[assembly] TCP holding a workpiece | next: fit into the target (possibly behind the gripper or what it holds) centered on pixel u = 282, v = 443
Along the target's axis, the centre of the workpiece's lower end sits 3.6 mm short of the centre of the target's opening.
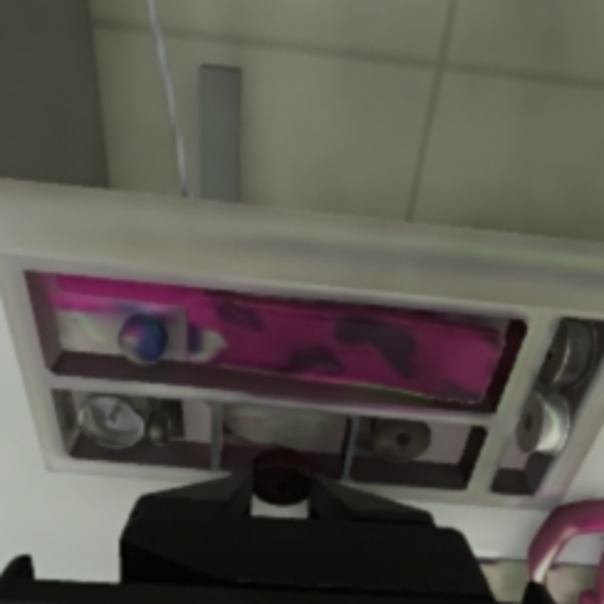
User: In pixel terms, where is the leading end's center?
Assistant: (282, 468)
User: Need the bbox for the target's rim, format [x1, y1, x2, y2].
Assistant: [216, 402, 354, 481]
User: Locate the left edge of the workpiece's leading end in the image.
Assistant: (252, 466)
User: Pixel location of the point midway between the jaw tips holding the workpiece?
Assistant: (281, 487)
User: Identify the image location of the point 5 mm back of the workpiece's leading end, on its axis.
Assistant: (282, 479)
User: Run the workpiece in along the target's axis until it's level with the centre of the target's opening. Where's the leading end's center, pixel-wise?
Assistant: (283, 461)
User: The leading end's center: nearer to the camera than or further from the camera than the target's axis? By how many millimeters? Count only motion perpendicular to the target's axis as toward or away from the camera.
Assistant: further, 8 mm
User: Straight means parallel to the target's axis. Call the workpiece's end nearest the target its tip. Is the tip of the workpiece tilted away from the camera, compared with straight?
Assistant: No
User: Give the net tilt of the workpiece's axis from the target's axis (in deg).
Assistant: 6°
